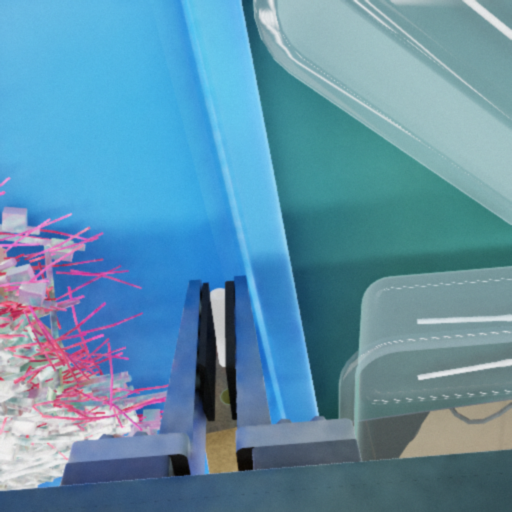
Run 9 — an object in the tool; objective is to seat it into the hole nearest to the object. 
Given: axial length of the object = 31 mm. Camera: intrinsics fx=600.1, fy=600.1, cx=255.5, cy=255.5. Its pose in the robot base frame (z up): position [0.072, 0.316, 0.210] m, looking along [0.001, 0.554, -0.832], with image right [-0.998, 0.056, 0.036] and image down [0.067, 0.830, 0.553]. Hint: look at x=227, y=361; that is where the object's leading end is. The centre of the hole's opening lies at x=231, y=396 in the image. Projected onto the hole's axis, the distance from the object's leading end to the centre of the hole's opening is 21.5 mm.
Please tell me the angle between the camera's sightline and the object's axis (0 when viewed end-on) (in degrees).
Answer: 46 deg

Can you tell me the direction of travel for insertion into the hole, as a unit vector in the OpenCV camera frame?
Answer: [0.06, 0.83, 0.55]

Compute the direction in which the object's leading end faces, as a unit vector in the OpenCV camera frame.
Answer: [0.07, 0.82, 0.56]

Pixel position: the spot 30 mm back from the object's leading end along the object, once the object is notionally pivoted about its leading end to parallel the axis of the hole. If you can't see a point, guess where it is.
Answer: x=220, y=295

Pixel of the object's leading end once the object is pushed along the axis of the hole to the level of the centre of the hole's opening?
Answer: x=232, y=402

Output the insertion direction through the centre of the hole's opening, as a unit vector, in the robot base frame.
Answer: [0.00, 1.00, 0.00]

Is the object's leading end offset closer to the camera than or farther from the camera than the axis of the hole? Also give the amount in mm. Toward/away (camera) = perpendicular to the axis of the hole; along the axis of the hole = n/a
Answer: closer, 3 mm

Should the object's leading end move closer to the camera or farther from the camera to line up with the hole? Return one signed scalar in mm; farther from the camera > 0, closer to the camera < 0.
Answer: 3

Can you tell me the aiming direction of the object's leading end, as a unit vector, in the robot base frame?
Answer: [-0.01, 1.00, -0.01]

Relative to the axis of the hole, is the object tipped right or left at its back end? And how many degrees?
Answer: left, 1 deg
